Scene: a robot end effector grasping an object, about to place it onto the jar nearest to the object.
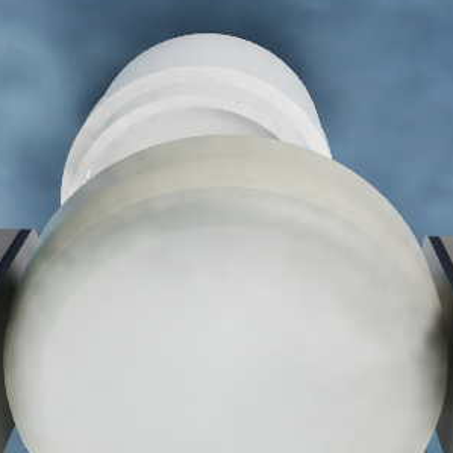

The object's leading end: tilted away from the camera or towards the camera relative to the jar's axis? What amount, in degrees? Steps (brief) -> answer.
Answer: If it were straight, the object would be seen about 25° from end-on
It's seen about 32° from end-on
Its tail end leans 32 - 25 = 7° away from the camera, so its leading end points towards the camera
So: 7 deg towards
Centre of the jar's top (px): x=196, y=223
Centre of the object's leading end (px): x=227, y=325
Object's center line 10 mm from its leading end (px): x=225, y=371
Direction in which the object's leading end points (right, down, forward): [0.00, -0.28, 0.96]
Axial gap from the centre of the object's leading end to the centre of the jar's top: 38.5 mm
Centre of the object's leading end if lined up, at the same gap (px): x=182, y=324
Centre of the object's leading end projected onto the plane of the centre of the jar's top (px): x=232, y=224
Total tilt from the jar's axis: 7 deg
